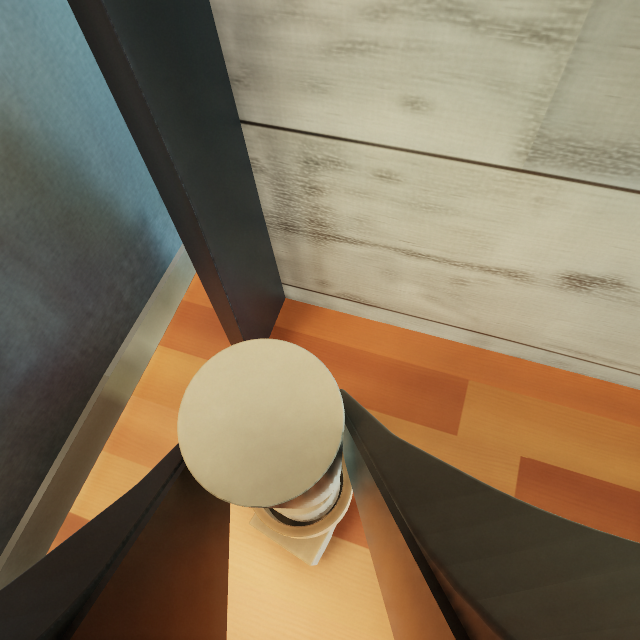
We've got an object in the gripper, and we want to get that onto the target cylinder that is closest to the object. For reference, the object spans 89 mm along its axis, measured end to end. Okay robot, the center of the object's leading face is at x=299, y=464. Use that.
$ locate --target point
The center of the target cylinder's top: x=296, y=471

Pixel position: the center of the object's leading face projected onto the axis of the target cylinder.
x=295, y=469
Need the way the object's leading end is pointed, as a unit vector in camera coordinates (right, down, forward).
[0.04, 0.37, 0.93]
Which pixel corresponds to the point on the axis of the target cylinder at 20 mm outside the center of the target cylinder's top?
x=289, y=461
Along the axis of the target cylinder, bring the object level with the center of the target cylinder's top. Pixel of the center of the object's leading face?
x=301, y=465
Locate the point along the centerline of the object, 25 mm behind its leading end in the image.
x=293, y=456
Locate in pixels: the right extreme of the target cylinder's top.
x=338, y=471
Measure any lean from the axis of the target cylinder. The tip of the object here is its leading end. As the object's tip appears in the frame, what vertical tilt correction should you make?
Tip tilted down
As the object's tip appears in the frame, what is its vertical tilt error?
Tip tilted up
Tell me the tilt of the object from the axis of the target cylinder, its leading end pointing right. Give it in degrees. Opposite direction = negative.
-2
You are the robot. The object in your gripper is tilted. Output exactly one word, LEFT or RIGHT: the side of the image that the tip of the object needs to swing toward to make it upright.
RIGHT
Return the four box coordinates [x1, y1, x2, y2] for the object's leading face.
[258, 422, 341, 508]
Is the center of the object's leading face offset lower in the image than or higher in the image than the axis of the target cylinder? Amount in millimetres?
2.0 mm higher
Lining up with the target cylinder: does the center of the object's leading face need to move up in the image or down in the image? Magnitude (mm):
2.0 mm down
